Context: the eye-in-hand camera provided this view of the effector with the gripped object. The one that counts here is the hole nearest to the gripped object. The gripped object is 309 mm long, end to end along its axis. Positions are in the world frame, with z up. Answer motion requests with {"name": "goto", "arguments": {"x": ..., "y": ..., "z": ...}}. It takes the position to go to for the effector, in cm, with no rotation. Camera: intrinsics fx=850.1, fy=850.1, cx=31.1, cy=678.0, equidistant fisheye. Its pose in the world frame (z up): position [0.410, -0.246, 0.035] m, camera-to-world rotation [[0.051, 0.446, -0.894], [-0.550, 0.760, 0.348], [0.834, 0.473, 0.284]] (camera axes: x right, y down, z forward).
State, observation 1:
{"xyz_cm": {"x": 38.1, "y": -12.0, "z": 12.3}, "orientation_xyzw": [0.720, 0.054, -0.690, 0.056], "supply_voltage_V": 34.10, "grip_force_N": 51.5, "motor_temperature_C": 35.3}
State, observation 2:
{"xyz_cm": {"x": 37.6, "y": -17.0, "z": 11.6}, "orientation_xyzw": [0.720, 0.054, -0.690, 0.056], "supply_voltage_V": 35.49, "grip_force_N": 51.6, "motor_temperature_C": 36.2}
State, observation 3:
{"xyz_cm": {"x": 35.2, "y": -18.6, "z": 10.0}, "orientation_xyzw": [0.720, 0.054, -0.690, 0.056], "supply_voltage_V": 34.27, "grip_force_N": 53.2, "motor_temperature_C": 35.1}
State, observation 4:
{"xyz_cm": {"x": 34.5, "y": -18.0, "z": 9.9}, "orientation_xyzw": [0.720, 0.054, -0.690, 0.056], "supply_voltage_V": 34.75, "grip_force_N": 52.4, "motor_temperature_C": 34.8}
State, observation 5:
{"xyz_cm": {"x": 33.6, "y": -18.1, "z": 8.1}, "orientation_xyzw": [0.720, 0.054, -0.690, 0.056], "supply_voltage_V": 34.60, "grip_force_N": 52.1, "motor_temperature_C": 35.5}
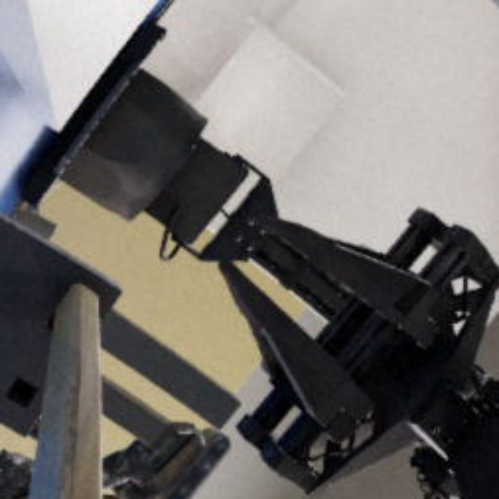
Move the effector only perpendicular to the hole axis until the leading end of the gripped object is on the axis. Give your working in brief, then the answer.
Now at {"x": 33.6, "y": -18.1, "z": 8.1}
Move by {"x": -0.1, "y": 0.6, "z": 0.1}
x: 33.6 - 0.1 = 33.5
y: -18.1 + 0.6 = -17.5
z: 8.1 + 0.1 = 8.2
Answer: {"name": "goto", "arguments": {"x": 33.5, "y": -17.5, "z": 8.2}}
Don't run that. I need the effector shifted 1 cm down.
{"name": "goto", "arguments": {"x": 33.6, "y": -18.1, "z": 7.1}}
